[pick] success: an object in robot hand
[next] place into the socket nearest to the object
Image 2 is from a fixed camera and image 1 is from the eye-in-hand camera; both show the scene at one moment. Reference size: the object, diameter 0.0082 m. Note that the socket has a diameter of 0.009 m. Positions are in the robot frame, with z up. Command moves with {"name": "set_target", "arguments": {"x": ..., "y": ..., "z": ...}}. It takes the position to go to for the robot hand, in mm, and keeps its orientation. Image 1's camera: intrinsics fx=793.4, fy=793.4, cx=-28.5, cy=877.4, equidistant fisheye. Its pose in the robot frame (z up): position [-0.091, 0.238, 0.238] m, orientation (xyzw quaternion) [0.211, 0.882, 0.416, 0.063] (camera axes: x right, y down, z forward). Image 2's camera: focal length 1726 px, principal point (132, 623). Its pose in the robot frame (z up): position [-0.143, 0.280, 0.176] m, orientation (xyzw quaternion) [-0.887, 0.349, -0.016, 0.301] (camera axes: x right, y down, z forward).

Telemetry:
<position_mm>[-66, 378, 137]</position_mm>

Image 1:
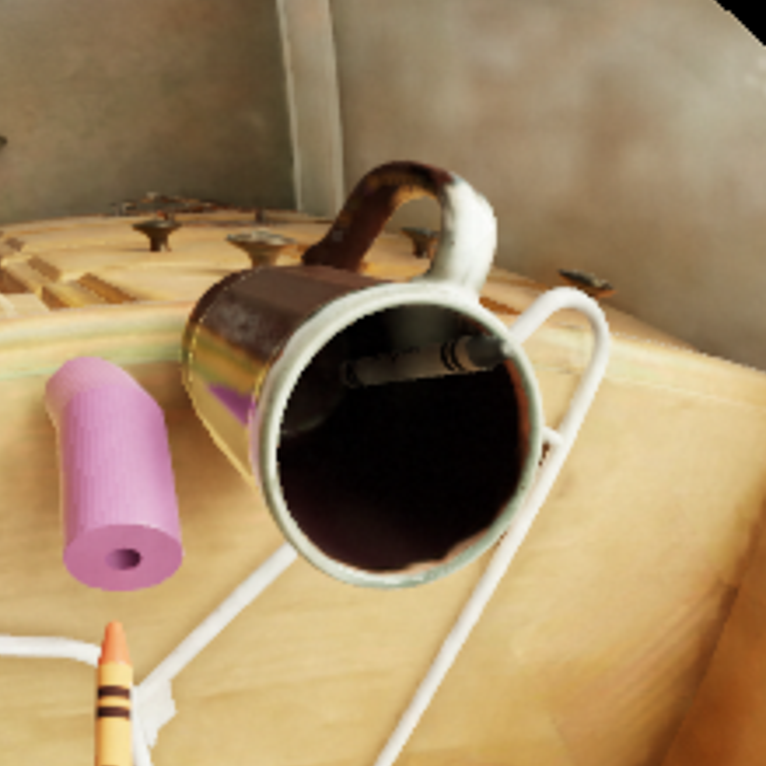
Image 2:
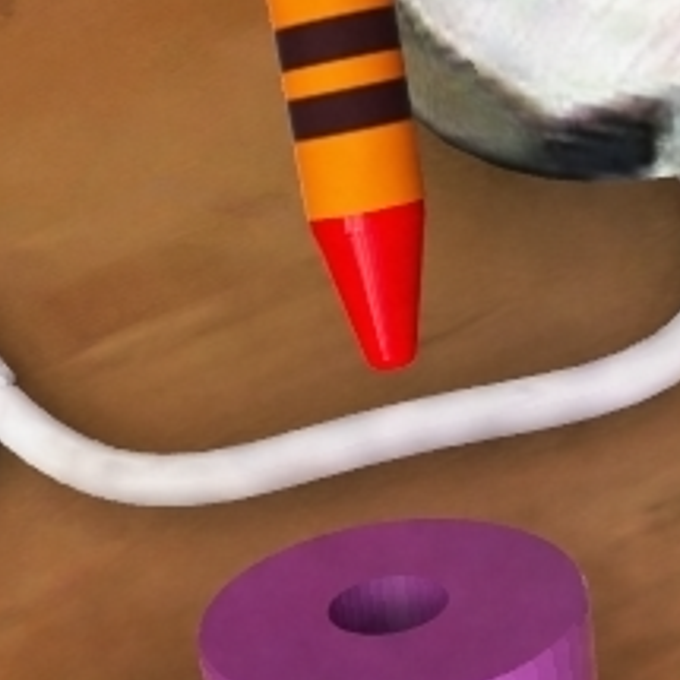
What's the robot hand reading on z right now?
137
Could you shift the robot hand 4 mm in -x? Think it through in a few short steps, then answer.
Now at [-66, 378, 137]
Move by [-4, 0, 0]
x: -66 - 4 = -70
y: 378 + 0 = 378
z: 137 + 0 = 137
=> {"name": "set_target", "arguments": {"x": -70, "y": 378, "z": 137}}
